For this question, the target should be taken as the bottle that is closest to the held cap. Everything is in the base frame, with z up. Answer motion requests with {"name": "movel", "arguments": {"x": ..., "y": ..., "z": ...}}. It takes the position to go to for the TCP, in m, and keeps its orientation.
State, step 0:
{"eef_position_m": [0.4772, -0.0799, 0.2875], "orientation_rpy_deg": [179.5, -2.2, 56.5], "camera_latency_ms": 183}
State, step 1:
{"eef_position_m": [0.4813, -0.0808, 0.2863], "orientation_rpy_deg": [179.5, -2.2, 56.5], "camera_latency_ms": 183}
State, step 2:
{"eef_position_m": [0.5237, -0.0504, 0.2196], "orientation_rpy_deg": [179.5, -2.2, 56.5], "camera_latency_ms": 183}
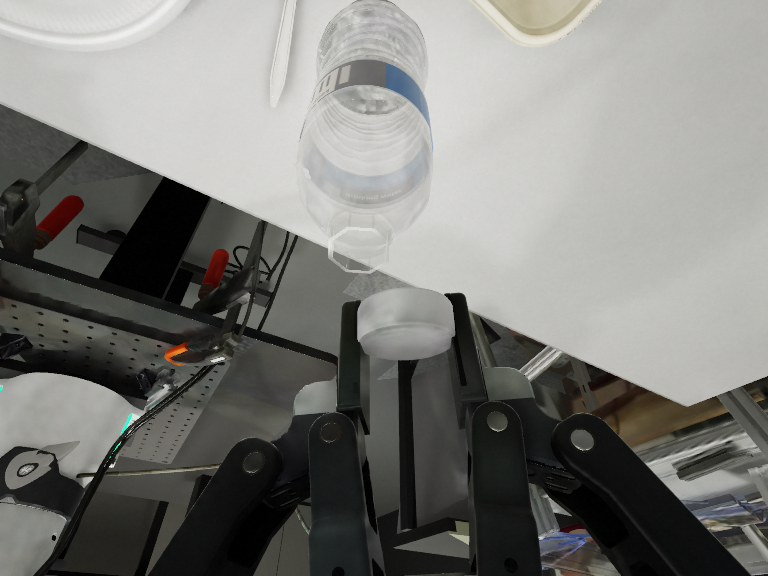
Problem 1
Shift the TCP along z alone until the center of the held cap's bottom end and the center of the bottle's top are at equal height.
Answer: {"name": "movel", "arguments": {"x": 0.5237, "y": -0.0504, "z": 0.1906}}
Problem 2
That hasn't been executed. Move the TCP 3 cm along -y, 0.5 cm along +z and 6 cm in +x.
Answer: {"name": "movel", "arguments": {"x": 0.5837, "y": -0.0804, "z": 0.2246}}
